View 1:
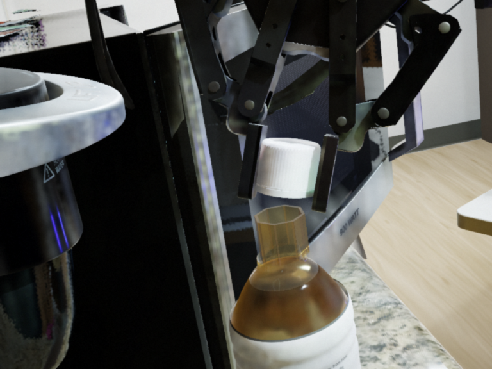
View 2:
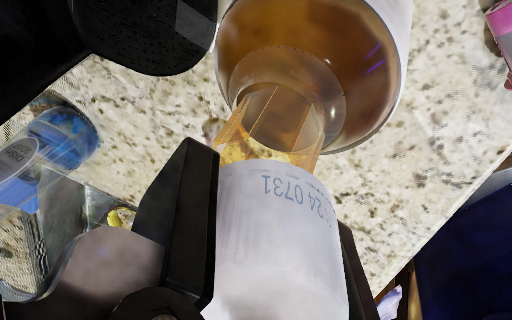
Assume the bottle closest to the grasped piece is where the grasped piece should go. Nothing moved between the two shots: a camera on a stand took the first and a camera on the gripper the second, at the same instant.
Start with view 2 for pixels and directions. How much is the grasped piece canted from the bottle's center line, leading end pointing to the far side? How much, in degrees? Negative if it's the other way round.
5
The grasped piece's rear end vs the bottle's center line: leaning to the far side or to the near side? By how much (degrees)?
near side, 5 degrees
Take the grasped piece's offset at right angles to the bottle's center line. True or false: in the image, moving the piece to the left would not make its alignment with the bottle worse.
True
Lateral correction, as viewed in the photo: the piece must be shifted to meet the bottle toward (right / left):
Left
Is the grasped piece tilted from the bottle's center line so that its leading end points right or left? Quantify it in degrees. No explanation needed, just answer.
left, 13 degrees
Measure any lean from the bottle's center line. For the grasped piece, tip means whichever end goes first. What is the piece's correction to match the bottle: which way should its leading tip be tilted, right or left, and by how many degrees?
Right, 13 degrees
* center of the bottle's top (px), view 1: (279,214)
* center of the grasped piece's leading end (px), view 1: (286,191)
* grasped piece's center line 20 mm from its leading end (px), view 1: (289,151)
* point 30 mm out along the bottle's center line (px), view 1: (270,157)
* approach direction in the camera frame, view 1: [0.15, 0.93, 0.32]
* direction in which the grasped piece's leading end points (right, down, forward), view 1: [-0.07, 0.98, 0.21]
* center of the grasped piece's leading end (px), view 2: (262,216)
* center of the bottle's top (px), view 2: (253,178)
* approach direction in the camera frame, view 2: [0.31, -0.58, 0.75]
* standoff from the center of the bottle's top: 10.9 mm
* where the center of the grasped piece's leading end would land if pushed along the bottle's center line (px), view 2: (276,184)
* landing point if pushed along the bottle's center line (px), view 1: (289,211)
